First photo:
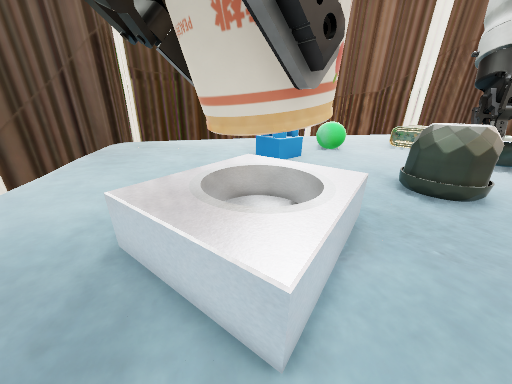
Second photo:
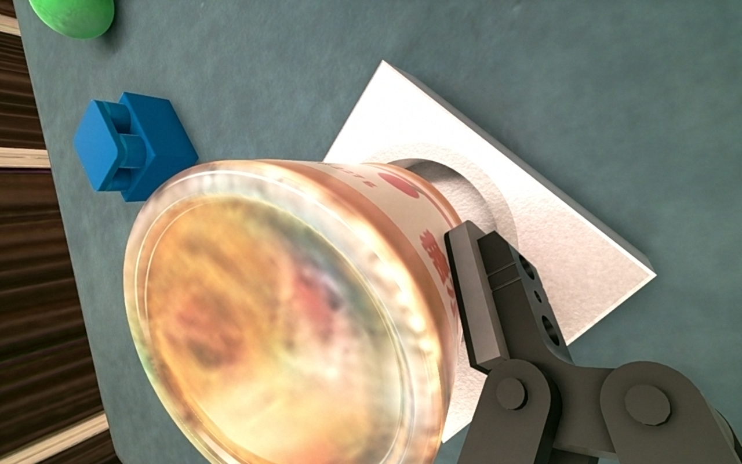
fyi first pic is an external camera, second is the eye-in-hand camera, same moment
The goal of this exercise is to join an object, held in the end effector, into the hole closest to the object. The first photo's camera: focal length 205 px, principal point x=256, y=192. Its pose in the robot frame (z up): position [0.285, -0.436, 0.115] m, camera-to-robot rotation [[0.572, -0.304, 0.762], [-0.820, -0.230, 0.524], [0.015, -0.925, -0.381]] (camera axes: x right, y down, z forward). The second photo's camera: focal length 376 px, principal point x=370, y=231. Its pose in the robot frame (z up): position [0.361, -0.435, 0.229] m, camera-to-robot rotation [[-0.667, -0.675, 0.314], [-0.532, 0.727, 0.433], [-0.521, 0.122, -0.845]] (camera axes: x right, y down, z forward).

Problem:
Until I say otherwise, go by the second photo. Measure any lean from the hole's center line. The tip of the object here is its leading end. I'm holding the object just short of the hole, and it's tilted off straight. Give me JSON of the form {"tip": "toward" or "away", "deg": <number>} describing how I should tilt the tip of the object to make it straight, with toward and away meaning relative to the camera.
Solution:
{"tip": "toward", "deg": 3}
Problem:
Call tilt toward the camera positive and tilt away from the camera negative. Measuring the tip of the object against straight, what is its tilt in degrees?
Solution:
-3°
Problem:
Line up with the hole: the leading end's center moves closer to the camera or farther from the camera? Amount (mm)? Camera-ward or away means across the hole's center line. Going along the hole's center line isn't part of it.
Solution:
farther, 6 mm
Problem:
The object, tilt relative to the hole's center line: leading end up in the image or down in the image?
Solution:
up
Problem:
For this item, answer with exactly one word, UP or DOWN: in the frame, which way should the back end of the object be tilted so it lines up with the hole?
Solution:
UP
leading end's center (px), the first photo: x=268, y=119
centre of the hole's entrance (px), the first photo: x=261, y=180
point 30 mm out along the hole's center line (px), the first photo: x=263, y=136
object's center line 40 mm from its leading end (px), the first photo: x=261, y=39
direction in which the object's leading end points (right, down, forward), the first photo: [0.11, 0.87, 0.48]
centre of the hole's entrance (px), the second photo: x=409, y=247
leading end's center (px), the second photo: x=375, y=259
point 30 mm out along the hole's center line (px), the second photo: x=378, y=259
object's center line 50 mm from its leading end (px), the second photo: x=298, y=320
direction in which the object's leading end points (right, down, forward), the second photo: [0.42, -0.26, 0.87]
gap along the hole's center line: 41 mm
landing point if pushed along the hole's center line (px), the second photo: x=419, y=243
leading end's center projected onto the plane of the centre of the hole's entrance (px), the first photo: x=265, y=182
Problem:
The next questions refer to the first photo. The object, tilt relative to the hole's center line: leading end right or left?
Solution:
right
